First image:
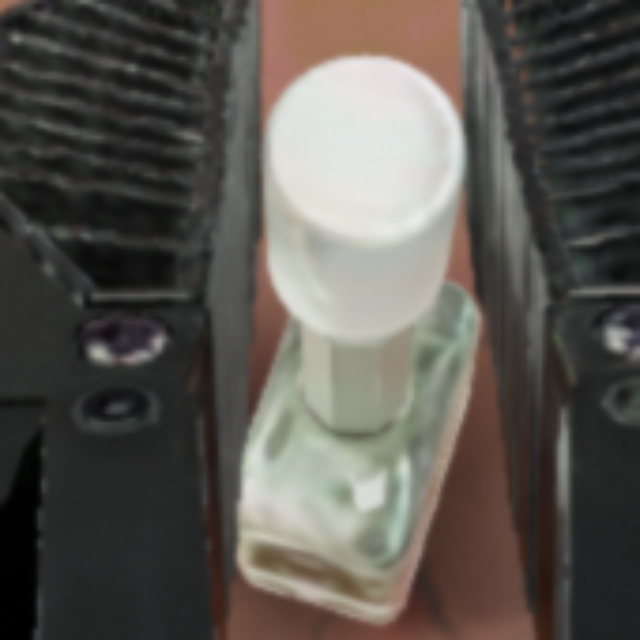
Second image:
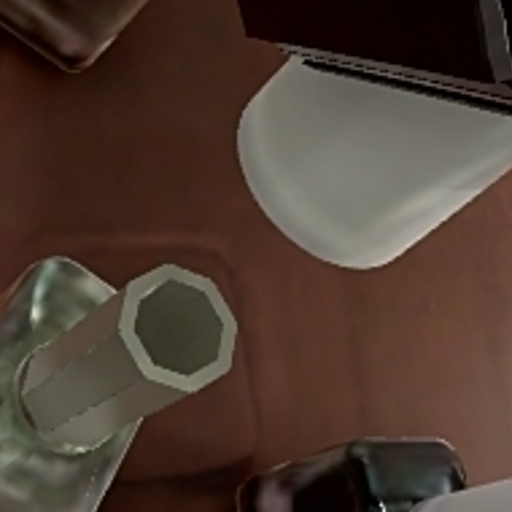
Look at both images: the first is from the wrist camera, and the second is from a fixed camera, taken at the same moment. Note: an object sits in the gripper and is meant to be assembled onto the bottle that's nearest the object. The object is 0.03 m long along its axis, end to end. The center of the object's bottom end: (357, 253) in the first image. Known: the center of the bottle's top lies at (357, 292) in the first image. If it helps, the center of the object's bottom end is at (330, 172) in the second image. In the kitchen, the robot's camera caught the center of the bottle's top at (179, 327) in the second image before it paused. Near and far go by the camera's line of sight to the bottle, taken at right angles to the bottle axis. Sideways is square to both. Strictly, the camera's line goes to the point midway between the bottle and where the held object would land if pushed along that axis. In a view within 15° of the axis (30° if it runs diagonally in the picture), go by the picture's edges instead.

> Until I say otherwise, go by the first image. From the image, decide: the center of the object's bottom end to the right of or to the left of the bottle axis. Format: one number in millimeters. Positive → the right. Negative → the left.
0.0
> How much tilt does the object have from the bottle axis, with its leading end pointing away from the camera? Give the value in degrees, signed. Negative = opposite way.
7
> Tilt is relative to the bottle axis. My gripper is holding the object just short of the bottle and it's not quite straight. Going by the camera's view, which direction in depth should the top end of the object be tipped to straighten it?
Away from the camera
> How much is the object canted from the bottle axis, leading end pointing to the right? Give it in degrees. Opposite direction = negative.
-1
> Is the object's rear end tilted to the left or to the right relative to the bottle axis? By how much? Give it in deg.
Right, 1°
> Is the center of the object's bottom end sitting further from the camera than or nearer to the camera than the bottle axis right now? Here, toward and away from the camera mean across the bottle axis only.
Nearer
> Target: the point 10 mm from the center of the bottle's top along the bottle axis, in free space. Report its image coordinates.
(357, 254)
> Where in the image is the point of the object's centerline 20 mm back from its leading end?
(361, 186)
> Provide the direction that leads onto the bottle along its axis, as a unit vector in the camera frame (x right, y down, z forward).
[0.05, 0.42, 0.91]
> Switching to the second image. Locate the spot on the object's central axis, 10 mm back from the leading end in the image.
(409, 100)
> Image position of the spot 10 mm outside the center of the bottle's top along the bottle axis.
(233, 293)
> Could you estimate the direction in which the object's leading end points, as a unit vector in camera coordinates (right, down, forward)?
[-0.49, 0.44, 0.75]
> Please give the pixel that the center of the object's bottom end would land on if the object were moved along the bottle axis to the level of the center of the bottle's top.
(189, 272)
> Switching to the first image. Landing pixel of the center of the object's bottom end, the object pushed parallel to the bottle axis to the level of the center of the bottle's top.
(356, 345)
